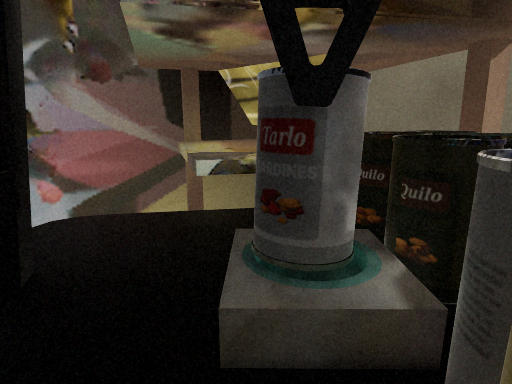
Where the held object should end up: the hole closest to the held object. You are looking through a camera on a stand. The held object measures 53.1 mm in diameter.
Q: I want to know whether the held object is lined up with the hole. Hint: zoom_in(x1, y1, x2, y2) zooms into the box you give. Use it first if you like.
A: zoom_in(180, 50, 430, 300)
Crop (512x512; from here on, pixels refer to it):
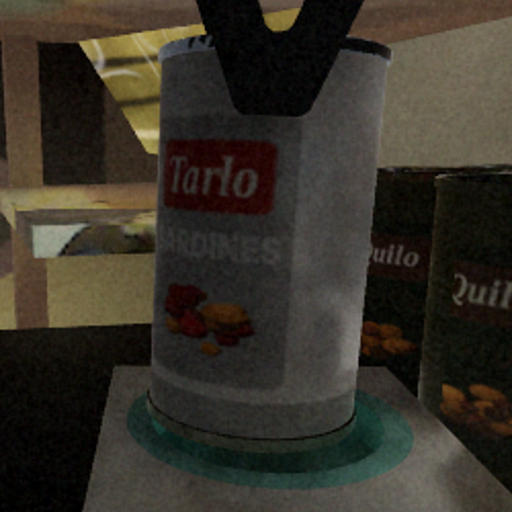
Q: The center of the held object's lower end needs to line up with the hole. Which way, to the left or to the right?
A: right
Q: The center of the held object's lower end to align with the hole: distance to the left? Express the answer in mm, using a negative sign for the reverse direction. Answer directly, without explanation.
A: -4
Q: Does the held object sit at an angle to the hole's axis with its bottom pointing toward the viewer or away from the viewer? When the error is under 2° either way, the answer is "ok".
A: ok
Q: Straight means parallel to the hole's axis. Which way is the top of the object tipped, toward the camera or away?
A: away
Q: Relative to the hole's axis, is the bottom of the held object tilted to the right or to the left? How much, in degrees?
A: 1.8° left
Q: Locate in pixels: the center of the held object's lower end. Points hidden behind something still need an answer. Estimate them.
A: [248, 407]
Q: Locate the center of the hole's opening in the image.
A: [265, 417]
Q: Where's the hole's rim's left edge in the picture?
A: [153, 409]
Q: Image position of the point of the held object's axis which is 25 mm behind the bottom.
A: [254, 314]
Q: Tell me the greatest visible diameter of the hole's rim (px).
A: 233
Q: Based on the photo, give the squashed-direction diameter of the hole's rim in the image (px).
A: 94
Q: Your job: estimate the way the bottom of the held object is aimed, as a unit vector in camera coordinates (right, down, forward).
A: [-0.03, 0.98, 0.20]
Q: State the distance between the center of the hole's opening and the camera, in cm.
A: 17.5 cm
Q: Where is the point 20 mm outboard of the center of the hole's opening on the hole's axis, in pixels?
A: [267, 343]
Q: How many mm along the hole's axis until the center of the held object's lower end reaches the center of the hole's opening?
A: 2 mm
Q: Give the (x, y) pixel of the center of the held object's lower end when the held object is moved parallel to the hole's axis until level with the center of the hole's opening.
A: [248, 416]
